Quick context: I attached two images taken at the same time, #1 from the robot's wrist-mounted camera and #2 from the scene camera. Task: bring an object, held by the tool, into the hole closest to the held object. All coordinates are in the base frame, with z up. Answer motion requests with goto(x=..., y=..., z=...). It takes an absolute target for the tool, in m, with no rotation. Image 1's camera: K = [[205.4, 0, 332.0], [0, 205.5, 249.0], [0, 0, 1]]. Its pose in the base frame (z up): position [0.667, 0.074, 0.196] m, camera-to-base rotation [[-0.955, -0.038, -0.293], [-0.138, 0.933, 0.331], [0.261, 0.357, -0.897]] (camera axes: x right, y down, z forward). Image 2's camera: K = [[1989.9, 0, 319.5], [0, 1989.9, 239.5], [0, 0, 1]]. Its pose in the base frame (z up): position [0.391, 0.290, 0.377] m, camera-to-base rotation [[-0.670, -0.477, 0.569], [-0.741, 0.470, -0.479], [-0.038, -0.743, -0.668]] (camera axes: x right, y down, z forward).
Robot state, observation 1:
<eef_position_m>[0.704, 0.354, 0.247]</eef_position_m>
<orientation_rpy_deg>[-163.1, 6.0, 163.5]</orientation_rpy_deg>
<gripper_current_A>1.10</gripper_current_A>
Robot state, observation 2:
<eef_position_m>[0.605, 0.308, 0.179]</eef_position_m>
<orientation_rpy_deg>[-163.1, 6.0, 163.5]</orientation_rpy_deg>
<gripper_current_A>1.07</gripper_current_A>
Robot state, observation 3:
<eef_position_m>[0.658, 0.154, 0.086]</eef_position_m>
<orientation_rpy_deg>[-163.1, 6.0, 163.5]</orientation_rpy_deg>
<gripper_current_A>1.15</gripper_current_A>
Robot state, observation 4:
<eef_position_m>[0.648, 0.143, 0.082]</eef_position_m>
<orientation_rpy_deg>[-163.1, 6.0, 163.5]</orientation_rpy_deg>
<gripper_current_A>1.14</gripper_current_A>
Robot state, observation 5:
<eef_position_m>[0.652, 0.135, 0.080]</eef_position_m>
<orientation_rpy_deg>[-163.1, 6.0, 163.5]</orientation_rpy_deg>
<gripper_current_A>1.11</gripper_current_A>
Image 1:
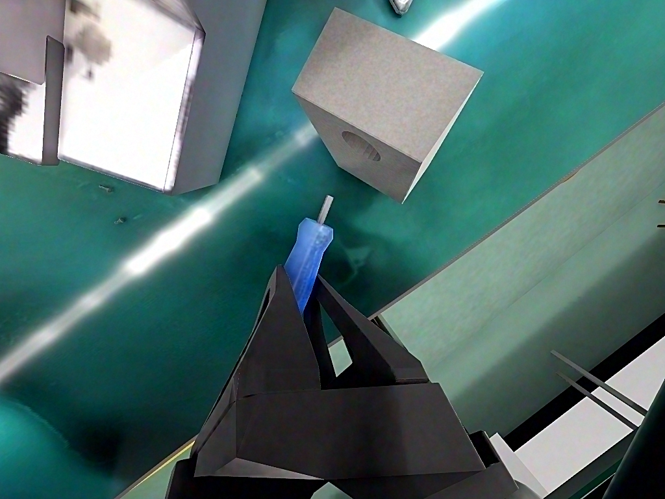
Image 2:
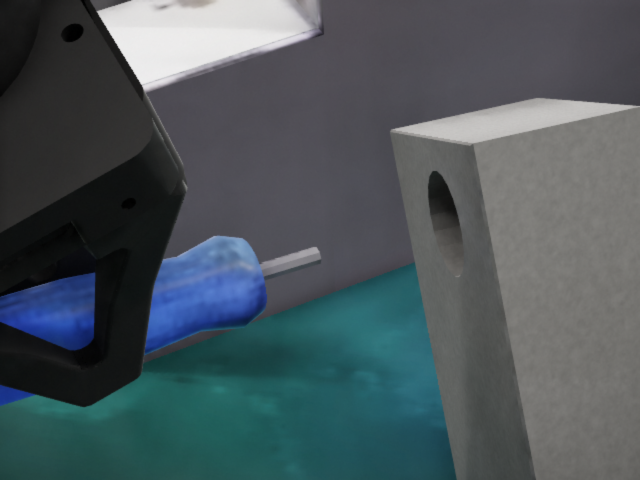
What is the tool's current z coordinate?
0.080
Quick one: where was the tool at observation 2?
[0.605, 0.308, 0.179]
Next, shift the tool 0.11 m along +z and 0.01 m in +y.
goto(x=0.652, y=0.145, z=0.190)
